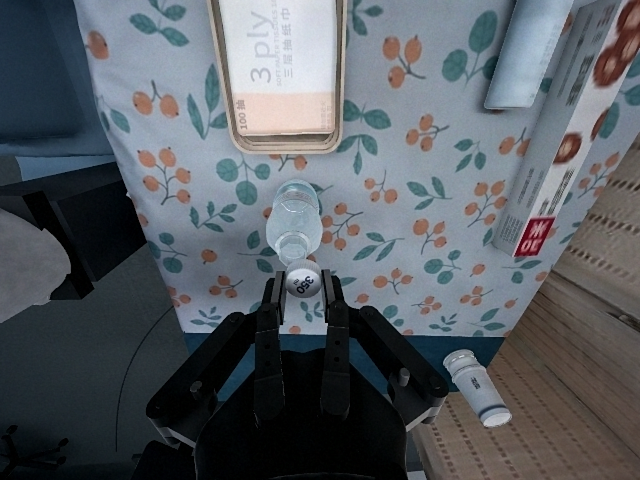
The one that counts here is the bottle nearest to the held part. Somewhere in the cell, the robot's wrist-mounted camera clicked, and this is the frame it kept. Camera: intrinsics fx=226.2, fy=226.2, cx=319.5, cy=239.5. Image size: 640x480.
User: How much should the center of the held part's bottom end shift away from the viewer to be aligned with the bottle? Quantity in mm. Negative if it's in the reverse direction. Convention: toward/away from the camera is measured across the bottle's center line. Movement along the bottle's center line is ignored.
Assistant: -13.0
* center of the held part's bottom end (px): [304, 273]
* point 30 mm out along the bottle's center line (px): [291, 277]
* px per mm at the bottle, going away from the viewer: 1.0
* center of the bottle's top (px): [292, 255]

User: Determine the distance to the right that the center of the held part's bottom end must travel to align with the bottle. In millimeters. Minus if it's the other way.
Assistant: -9.7

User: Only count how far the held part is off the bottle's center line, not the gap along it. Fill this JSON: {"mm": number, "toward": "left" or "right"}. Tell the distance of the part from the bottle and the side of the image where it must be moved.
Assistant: {"mm": 9.7, "toward": "left"}
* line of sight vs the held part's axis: 36 degrees
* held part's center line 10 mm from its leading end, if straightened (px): [304, 281]
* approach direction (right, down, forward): [-0.07, -0.46, 0.88]
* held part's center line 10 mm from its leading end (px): [303, 281]
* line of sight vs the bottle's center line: 32 degrees
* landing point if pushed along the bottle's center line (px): [304, 268]
